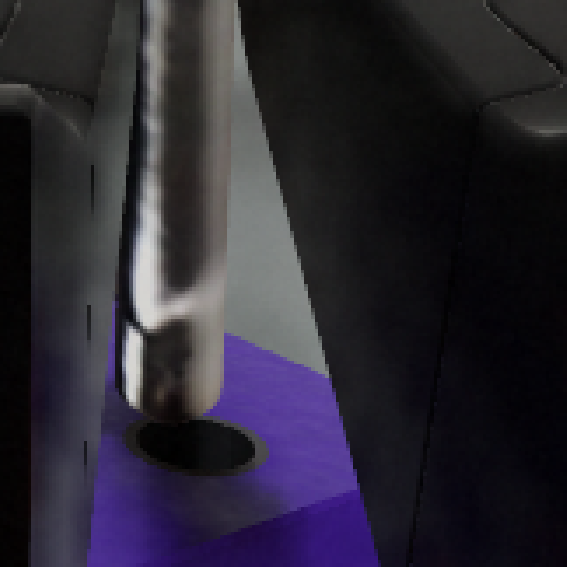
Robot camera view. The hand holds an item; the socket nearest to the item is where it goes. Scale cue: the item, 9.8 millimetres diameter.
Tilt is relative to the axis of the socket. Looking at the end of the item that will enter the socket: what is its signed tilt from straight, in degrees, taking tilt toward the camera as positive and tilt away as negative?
-17.4°

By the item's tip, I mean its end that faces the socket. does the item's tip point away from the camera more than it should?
yes

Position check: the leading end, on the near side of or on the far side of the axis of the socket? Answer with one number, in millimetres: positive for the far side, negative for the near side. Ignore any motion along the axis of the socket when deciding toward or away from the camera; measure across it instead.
0.8

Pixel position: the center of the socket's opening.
(195, 443)

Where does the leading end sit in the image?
(167, 401)

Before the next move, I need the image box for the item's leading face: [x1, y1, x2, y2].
[119, 368, 215, 437]

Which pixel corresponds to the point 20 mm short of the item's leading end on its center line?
(173, 196)

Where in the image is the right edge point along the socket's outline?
(256, 449)

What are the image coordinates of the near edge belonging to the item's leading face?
(166, 436)

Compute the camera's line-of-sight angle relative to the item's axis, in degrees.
52.8

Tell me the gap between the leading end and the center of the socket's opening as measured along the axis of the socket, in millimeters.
3.0

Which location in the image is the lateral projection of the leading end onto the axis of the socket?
(196, 407)

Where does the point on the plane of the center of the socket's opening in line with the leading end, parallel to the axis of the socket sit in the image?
(166, 436)

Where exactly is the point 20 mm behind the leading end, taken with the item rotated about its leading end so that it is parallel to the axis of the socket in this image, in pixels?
(172, 171)
